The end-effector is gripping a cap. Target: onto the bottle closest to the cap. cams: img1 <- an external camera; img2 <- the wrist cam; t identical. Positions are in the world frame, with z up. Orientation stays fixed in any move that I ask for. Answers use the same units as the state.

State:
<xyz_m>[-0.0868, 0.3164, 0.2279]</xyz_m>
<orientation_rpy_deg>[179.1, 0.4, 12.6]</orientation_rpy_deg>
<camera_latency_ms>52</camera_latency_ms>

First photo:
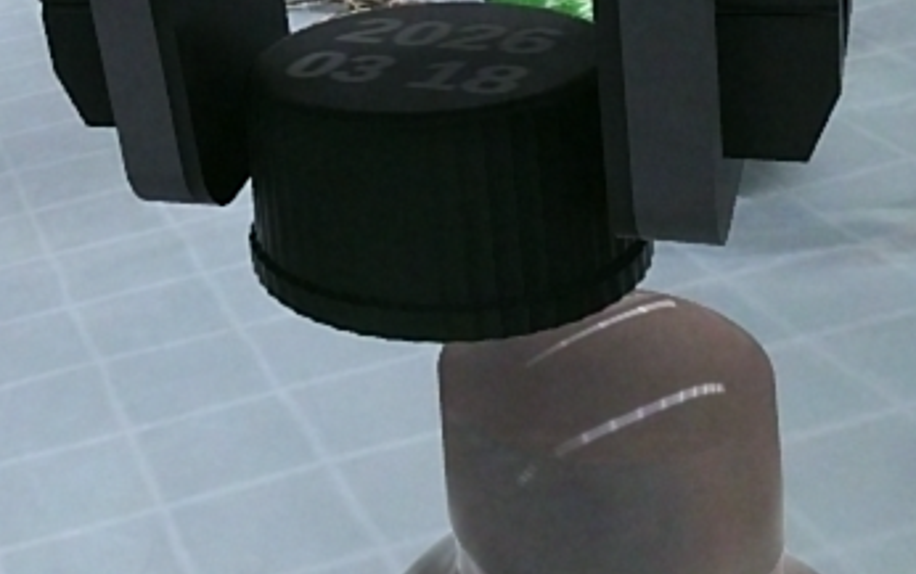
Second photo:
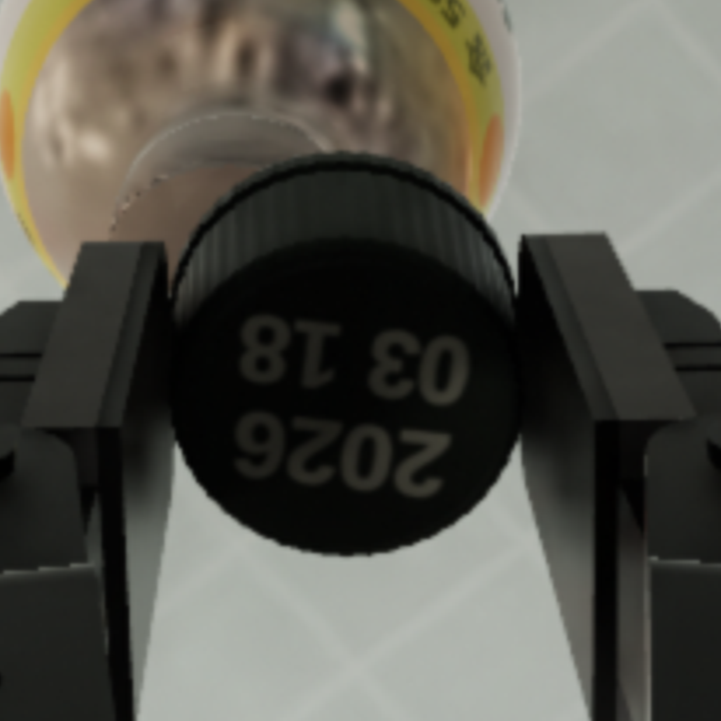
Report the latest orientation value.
[179.1, 0.4, 12.6]

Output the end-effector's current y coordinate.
0.3164 m

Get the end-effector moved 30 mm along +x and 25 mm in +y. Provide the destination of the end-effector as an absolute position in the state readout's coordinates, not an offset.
[-0.0568, 0.3414, 0.2279]
